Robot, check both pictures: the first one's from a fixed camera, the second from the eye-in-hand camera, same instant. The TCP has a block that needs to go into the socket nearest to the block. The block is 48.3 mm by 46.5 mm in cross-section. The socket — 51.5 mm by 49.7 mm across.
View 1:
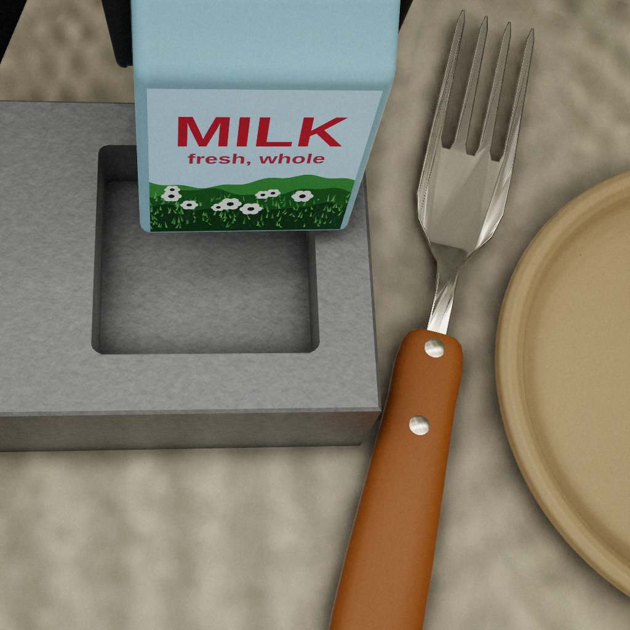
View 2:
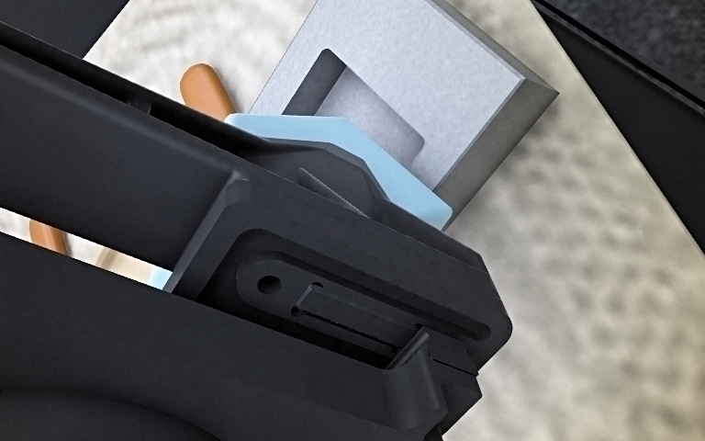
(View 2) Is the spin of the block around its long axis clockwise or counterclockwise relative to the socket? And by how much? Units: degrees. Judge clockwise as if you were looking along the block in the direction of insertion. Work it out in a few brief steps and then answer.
Across its leading end, its midline runs from (311, 172) to (414, 267)
Matched to the socket, that would run from (312, 169) to (412, 269)
So it's rolled about 2° counterclockwise
Answer: 2° counterclockwise
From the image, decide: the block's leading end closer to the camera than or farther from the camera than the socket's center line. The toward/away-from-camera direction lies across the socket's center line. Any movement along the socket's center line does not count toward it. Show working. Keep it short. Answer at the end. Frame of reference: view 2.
View 2: leading end at (360, 217), socket at (332, 151)
View 1: leading end at (239, 144), socket at (206, 245)
Let g be the gap along the axis, d the offset away from view 2's camera, and s the offset downward in view 2
s ≈ 21.7 mm
In view 2 it looks -11.1 mm out along the axis: 0.58 g + 0.81 d - 0.07 s = -11.1
In view 1 it looks 23.7 mm out along the axis: 0.41 g - 0.7 d + 0.59 s = 23.7
Solving: g = 2.9 mm, d = -13.9 mm
Answer: Closer
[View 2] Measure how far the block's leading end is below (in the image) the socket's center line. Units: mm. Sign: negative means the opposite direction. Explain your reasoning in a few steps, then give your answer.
Leading end at (360, 217), socket at (332, 151)
Gap along the axis ≈ 3.0 mm
Pushed straight in, it lands at (365, 217)
Its miss has a component of 65.7 px down in the image
Scale that way ≈ 3.03 px/mm
Offset = 65.7 / 3.03 = 21.7 mm
Answer: +21.7
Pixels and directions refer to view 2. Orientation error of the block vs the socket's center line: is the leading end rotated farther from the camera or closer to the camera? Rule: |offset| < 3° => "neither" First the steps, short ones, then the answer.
If it were straight, the block would be seen about 33° from end-on
It's seen about 31° from end-on
Its back end leans 33 - 31 = 2° closer to the camera, so its leading end points farther from the camera
Answer: neither
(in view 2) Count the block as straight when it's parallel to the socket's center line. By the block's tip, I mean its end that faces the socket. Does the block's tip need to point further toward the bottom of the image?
Yes
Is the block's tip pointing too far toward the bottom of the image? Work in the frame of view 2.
No
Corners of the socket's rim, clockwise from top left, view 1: (98, 144), (310, 147), (320, 352), (90, 354)
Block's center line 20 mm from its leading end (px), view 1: (245, 90)
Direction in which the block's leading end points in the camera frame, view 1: [-0.13, 0.42, 0.90]
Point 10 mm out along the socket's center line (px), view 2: (314, 149)
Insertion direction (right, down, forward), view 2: [0.55, -0.03, 0.83]
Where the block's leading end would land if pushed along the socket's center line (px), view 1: (238, 150)
